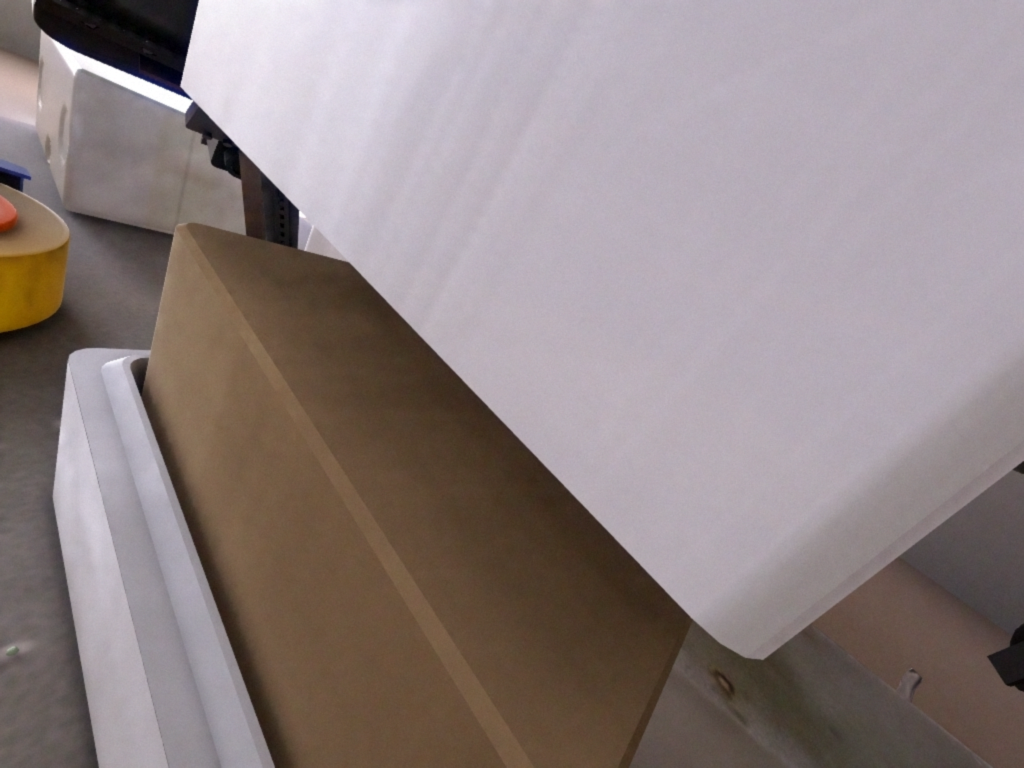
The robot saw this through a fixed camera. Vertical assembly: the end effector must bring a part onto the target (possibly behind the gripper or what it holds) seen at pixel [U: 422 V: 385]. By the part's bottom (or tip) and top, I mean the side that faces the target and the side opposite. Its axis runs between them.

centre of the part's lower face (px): (474, 275)
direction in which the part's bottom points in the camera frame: [-0.51, 0.79, 0.34]
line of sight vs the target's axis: 62 degrees
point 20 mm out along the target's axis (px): (451, 331)
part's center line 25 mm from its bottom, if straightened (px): (509, 206)
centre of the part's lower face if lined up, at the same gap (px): (469, 296)
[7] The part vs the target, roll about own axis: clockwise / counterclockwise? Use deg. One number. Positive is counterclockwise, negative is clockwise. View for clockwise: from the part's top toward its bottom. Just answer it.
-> 0
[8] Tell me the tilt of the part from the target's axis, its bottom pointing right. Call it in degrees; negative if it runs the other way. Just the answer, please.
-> -1
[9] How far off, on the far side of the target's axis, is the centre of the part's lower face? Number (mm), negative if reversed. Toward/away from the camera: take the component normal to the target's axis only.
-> 30
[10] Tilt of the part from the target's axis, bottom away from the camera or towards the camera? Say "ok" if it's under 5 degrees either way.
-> ok
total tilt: 2 degrees
